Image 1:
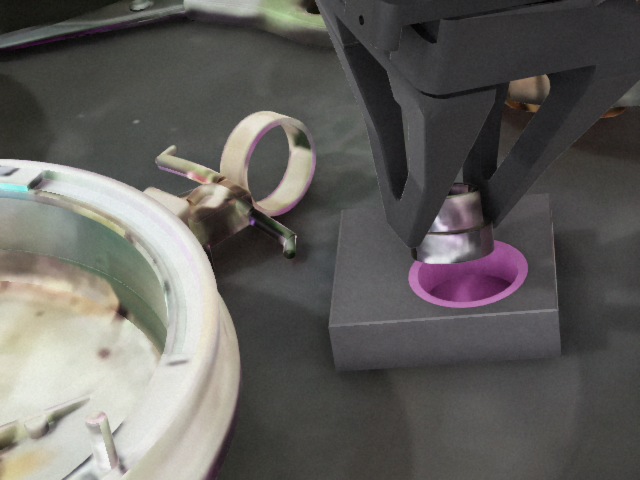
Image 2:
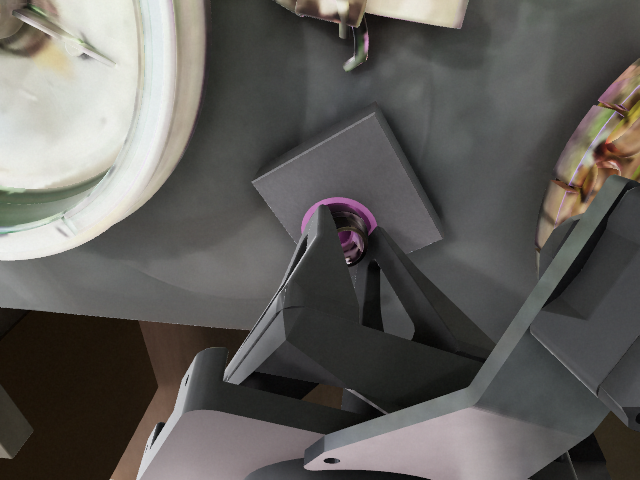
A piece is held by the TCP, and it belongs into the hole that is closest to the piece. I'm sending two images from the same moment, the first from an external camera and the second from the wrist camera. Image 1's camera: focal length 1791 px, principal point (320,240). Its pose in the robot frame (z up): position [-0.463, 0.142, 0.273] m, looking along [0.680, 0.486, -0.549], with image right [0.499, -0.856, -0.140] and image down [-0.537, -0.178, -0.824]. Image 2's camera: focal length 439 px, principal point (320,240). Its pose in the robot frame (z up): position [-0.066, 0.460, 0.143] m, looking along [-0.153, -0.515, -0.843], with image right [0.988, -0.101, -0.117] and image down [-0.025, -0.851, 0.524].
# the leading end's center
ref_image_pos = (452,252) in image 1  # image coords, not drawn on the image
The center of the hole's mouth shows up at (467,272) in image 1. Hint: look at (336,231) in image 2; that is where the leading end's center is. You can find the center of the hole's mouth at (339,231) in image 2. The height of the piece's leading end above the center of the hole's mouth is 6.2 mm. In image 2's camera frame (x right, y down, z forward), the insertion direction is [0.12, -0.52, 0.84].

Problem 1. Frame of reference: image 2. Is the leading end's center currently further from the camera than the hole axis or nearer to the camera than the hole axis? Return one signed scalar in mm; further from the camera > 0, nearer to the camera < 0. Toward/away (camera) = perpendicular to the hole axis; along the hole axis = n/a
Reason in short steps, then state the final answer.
Image 2: leading end at (336,231), hole at (339,231)
Image 1: leading end at (452,252), hole at (467,272)
Let g be the gap along the axis, d the offset away from image 2's camera, and s the offset to the right in image 2
s ≈ -1.3 mm
In image 2 it looks -0.2 mm out along the axis: 0.51 g + 0.86 d + 0.01 s = -0.2
In image 1 it looks 6.1 mm out along the axis: 0.82 g - 0.39 d + 0.42 s = 6.1
Solving: g = 6.2 mm, d = -3.9 mm
=> -3.9
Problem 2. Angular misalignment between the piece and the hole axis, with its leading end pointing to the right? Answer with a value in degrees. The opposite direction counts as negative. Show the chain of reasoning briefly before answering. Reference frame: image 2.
Leading end at (336,231)
10 mm back along its center line: (341,239)
If it were straight, that would be at (334,243)
The difference has a component of 6.1 px to the right
At about 2.37 px/mm, that's 6.1 / 2.37 = 2.6 mm
Its tail end leans asin(2.6 / 10) = 15° that way, so its leading end points to the left
=> -15
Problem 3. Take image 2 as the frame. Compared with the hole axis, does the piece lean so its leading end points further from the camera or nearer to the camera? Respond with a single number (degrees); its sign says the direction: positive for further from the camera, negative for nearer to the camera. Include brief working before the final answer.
Leading end at (336,231)
10 mm back along its center line: (341,239)
If it were straight, that would be at (334,243)
The difference has a component of 4.0 px nearer to the camera
At about 2.0 px/mm, that's 4.0 / 2.0 = 2.0 mm
Its tail end leans asin(2.0 / 10) = 12° that way, so its leading end points further from the camera
=> 12
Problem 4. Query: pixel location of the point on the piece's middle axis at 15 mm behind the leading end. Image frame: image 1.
(448,203)
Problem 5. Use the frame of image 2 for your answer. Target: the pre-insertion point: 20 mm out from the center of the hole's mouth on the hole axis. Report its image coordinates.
(335,256)
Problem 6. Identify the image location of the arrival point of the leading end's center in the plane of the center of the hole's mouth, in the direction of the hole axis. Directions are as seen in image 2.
(337,224)
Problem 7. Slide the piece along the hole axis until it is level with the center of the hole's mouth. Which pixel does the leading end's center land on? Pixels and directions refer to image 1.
(454,270)
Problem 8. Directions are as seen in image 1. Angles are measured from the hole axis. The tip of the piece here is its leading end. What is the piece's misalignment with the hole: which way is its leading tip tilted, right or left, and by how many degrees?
Left, 2 degrees
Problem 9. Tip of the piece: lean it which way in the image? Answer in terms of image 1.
Right
